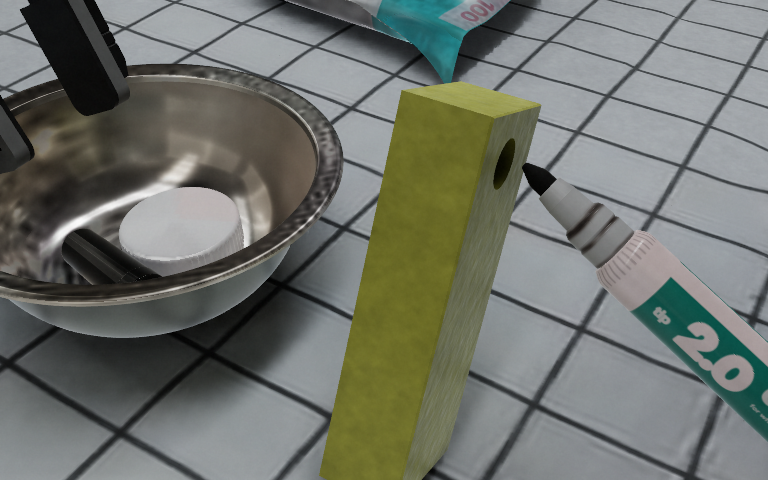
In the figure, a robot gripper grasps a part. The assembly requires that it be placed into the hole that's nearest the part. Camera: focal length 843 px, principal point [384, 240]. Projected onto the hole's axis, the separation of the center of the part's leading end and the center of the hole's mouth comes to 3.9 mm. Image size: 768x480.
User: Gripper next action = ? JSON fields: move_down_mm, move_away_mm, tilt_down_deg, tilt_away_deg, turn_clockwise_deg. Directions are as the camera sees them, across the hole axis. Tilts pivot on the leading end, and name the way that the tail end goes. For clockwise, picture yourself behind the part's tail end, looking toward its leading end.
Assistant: {"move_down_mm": 1.2, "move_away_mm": -2.2, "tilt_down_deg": -25, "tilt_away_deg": -11, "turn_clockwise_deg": 0}
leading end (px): [523, 164]
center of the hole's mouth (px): [504, 164]
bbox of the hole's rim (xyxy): [493, 138, 515, 189]
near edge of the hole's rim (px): [497, 162]
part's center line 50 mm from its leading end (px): [685, 315]
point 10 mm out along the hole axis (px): [544, 176]
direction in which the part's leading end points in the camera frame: [-0.71, -0.69, 0.11]
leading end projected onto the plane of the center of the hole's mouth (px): [508, 159]
